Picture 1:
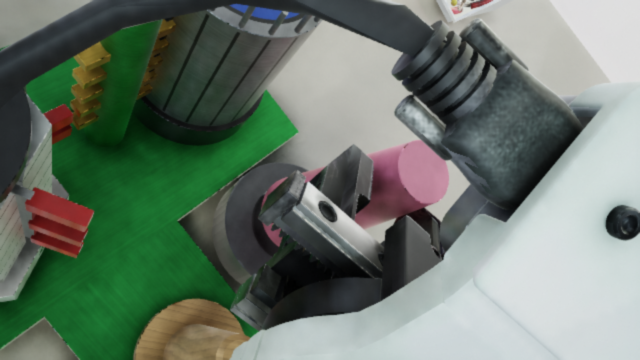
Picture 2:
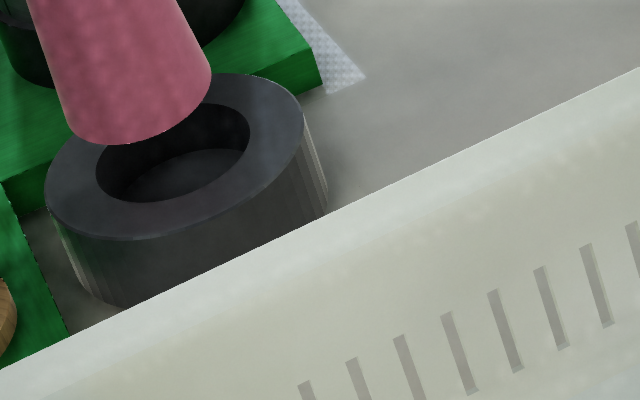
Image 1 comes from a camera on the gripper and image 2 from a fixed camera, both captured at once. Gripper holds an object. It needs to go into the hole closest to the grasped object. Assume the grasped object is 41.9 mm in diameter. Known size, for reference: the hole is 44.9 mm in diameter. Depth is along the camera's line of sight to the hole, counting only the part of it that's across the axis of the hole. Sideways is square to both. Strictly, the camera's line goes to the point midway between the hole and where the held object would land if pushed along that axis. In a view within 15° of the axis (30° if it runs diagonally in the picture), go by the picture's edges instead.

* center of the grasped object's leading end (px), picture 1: (296, 214)

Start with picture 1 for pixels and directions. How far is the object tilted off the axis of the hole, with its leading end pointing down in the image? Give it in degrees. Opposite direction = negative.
-5

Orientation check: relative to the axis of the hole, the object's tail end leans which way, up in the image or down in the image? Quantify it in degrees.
down, 5°
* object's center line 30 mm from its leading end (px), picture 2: (102, 8)
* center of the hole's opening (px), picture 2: (172, 151)
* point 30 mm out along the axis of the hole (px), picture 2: (138, 63)

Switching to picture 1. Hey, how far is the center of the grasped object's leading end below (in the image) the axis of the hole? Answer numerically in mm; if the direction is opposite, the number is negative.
-2.2

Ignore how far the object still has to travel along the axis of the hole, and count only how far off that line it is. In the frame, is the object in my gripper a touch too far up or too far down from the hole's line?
up
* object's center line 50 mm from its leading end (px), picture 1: (345, 198)
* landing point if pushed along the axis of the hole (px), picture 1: (282, 222)
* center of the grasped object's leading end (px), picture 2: (138, 93)
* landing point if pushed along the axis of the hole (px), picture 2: (160, 151)

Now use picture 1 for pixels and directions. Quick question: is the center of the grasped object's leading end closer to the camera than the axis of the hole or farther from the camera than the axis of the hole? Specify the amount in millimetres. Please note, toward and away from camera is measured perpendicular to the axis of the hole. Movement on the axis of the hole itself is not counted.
closer, 3.3 mm

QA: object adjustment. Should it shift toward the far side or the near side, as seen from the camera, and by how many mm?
Far side, 3.3 mm
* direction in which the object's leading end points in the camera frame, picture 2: [0.27, 0.72, 0.64]
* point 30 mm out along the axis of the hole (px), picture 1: (311, 210)
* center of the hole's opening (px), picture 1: (288, 223)
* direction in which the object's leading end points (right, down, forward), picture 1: [-0.49, 0.21, 0.85]
